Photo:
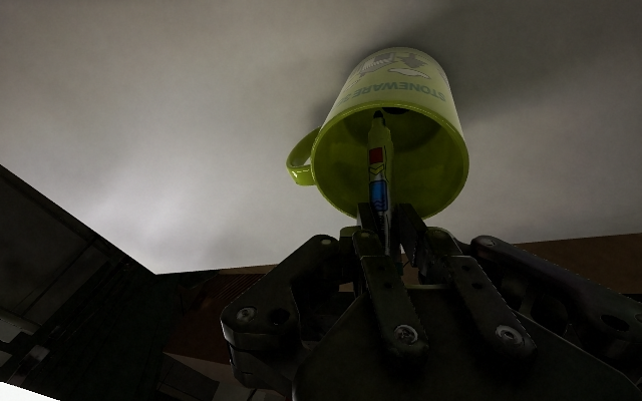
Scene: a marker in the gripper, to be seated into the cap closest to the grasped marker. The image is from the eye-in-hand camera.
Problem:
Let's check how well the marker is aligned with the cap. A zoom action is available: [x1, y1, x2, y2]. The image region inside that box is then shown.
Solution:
[320, 70, 430, 180]
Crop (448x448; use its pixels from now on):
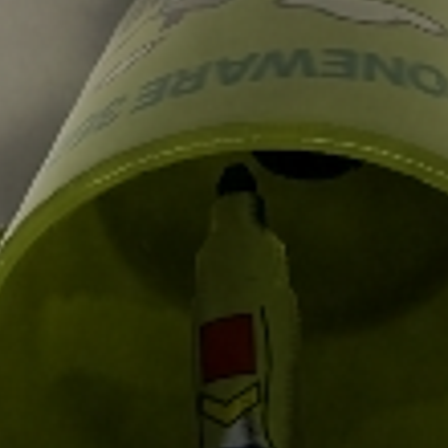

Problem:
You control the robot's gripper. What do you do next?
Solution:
Swing the marker's back end 15° left, pivoting on its leading end. Move the marker 1.03 cm right. Then push it straight in.
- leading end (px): (235, 166)
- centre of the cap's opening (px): (302, 152)
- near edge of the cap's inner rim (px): (310, 126)
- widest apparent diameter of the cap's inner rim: 92 px
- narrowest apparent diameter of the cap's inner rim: 50 px
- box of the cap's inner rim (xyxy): [257, 125, 349, 177]
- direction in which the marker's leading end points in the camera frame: [0.00, -0.98, 0.22]
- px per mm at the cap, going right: 6.1
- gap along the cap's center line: 0.49 cm
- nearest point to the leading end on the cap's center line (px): (296, 178)
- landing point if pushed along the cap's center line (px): (242, 139)
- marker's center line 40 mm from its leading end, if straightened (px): (179, 387)
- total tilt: 16°
